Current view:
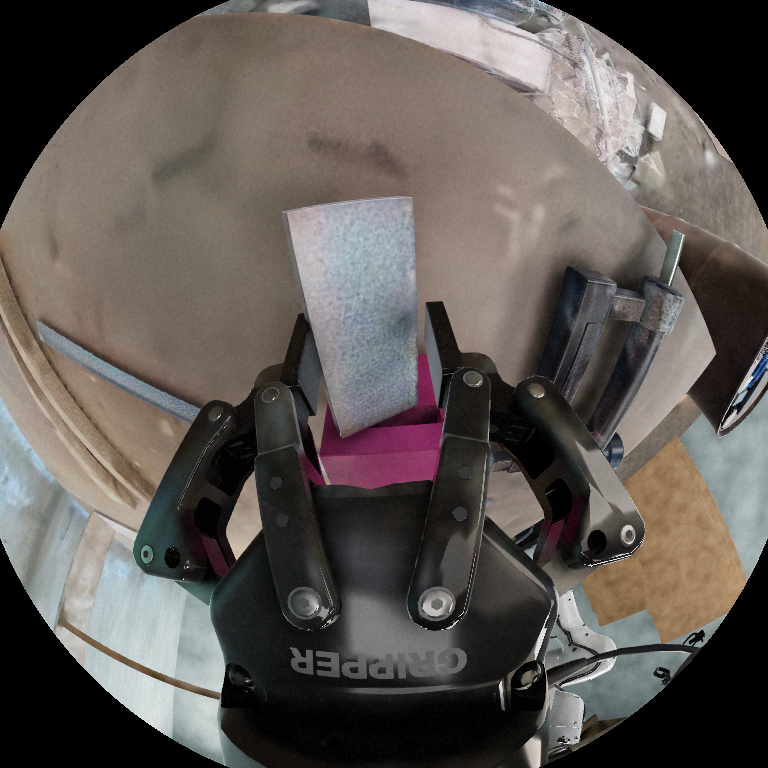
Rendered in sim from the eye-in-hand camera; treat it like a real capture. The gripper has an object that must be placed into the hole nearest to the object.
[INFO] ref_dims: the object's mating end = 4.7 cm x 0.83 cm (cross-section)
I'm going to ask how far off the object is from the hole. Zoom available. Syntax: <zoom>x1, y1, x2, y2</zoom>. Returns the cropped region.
<zoom>180, 150, 550, 520</zoom>
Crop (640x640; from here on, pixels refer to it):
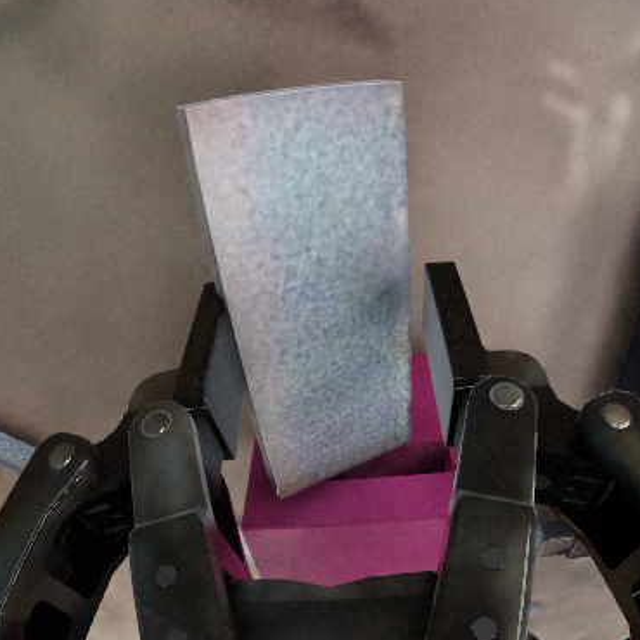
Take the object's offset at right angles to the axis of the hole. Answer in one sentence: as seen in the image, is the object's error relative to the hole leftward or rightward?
Its error is leftward.
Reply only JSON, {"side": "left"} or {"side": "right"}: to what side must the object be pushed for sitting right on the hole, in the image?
{"side": "right"}
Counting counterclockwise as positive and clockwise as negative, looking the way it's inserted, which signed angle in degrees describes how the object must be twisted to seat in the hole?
-27°
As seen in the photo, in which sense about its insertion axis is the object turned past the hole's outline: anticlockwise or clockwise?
anticlockwise
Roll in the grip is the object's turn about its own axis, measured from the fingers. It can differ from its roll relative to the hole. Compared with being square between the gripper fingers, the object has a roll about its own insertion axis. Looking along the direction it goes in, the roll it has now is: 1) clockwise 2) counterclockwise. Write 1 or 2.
2
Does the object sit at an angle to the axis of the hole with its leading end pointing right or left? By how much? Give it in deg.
0°
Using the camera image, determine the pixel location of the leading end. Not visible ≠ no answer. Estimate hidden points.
[343, 462]
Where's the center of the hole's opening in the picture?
[368, 461]
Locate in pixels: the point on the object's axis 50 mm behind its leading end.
[325, 324]
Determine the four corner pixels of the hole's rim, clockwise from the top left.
[287, 451], [447, 440], [454, 471], [284, 483]
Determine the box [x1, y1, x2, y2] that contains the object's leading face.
[270, 426, 412, 501]
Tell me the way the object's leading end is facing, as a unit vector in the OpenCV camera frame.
[0.07, 0.76, 0.65]
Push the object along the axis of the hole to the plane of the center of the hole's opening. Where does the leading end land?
[343, 464]
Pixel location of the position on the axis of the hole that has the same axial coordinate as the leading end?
[368, 459]
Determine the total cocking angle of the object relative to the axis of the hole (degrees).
0°
